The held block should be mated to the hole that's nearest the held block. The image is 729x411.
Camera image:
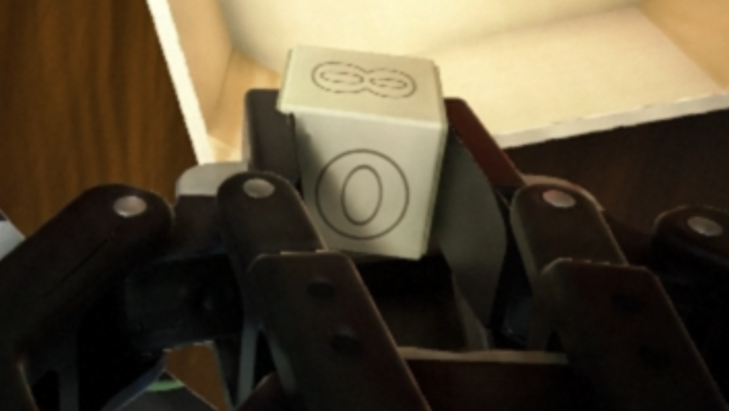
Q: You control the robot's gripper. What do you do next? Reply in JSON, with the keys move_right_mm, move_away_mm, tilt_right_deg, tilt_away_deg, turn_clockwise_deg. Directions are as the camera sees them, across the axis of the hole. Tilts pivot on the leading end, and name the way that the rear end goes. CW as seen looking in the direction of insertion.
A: {"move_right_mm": 3.1, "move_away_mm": -0.6, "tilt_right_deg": -15, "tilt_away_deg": 4, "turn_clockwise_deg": -3}
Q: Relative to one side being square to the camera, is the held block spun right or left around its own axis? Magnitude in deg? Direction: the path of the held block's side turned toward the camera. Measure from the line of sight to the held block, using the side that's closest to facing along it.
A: Right, 4°
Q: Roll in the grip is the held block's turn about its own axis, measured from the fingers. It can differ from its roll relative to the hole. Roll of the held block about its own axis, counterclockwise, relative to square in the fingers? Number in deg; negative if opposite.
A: -10
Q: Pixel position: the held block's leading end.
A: (346, 209)
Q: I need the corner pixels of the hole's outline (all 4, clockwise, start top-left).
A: (299, 269), (448, 254), (471, 348), (296, 363)
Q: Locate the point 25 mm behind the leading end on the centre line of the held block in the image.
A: (362, 101)
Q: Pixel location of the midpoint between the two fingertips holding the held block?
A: (348, 134)
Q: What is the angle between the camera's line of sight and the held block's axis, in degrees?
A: 56°
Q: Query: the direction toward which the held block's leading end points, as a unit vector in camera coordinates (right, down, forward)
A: [-0.05, 0.90, 0.43]
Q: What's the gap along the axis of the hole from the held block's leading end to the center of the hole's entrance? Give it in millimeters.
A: 23.8 mm
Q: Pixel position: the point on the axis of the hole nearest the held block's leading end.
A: (361, 209)
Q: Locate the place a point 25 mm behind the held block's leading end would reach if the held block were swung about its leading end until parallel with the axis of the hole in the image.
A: (327, 99)
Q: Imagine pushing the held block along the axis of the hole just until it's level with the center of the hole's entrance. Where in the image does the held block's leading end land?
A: (362, 305)
